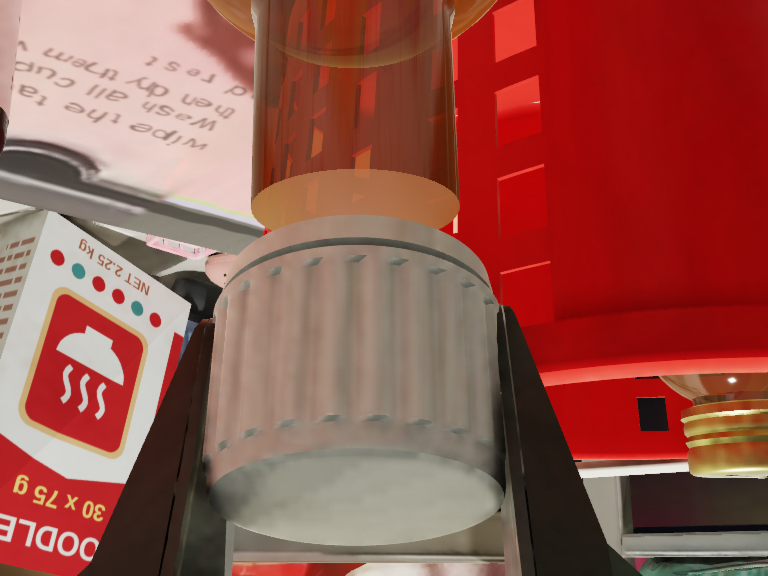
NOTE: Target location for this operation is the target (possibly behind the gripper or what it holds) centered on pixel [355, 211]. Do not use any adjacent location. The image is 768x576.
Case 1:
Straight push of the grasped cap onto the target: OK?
No. Tilt the grasped cap's rear end 17° farther from the camera, pivoting on its leading end. Shift the grasped cap 4.0 mm closer to the camera. Then guide it straight on.
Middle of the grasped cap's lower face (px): (358, 292)
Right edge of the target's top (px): (460, 210)
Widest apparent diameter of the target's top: 207 px
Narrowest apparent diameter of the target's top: 75 px
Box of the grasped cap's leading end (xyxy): [225, 211, 489, 354]
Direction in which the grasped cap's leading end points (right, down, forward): [-0.01, -0.84, 0.54]
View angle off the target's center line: 69°
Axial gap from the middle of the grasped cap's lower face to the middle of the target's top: 8.6 mm
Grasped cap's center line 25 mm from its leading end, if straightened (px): (361, 512)
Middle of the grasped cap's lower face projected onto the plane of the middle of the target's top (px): (357, 223)
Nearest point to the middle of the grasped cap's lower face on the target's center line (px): (356, 282)
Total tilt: 17°
